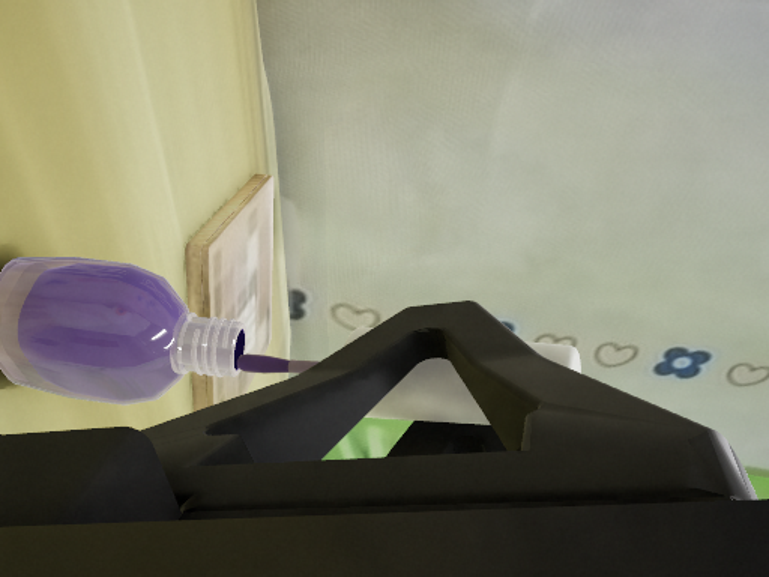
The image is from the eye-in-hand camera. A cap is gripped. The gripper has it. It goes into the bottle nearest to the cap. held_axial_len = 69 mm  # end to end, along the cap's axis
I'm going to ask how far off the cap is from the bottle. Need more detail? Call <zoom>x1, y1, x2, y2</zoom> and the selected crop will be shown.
<zoom>160, 280, 320, 440</zoom>
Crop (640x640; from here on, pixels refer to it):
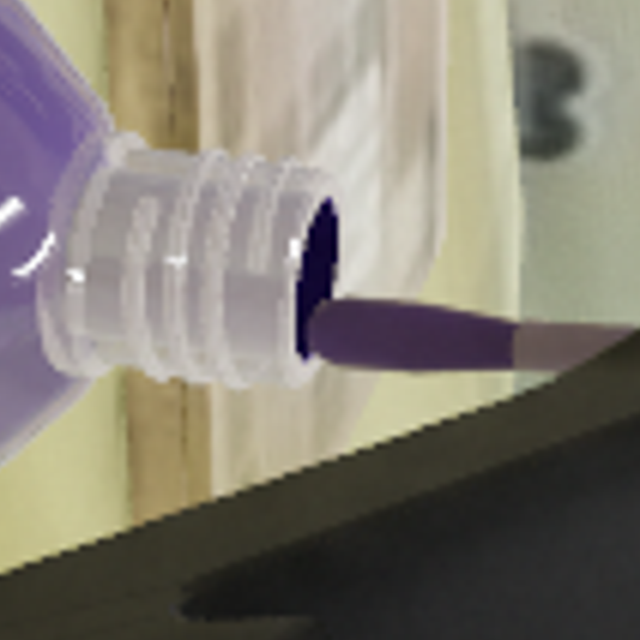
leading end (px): (322, 330)
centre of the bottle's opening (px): (318, 279)
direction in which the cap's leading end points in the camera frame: [-0.91, -0.02, 0.41]
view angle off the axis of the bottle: 76°
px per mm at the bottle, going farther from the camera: 4.5
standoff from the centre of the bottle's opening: 2 mm
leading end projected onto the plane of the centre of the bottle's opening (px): (285, 326)
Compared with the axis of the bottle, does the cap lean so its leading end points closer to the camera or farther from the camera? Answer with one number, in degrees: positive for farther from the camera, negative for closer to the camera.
22
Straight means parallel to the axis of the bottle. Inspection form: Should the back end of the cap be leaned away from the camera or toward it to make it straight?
The back end should be leaned 22° away from the camera.
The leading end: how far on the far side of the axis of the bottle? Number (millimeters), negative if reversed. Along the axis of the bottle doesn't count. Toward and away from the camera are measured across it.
-6
